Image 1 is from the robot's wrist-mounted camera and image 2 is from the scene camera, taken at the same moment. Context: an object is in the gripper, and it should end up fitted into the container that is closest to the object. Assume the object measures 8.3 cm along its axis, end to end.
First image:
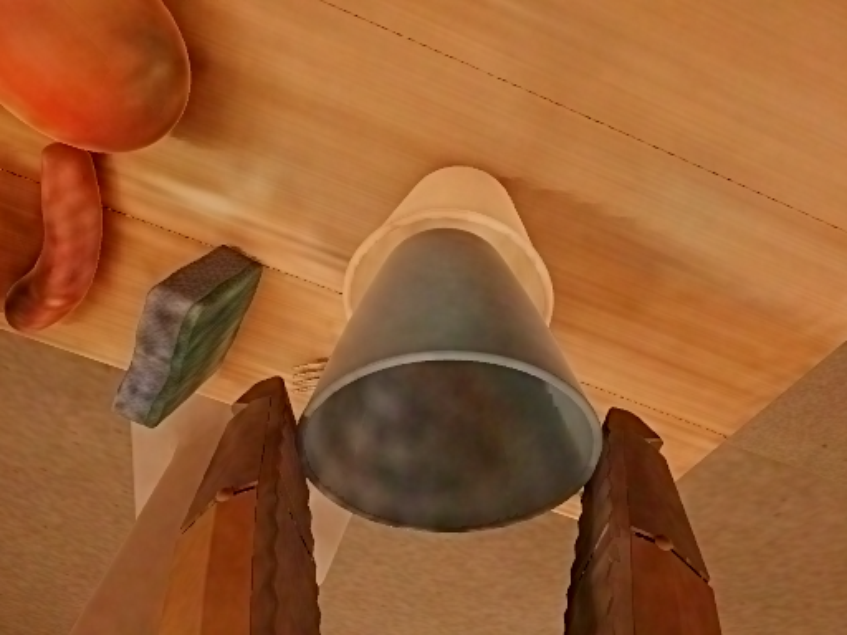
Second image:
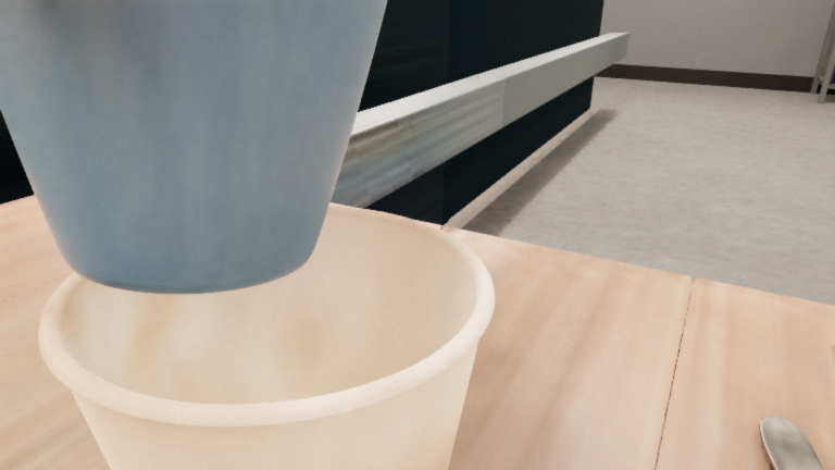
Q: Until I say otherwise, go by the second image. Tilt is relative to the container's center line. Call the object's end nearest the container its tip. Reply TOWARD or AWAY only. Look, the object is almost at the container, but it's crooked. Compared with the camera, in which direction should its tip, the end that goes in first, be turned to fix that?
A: AWAY
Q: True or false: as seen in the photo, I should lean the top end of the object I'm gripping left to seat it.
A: True
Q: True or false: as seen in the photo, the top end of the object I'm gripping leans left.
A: False
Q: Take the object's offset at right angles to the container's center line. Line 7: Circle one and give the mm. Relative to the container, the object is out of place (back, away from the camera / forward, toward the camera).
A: Back, away from the camera, 7 mm
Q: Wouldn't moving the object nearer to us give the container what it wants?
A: Yes
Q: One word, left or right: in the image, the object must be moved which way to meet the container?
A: right
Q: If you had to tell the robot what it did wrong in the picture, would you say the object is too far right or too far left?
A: I'd say it's too far left.
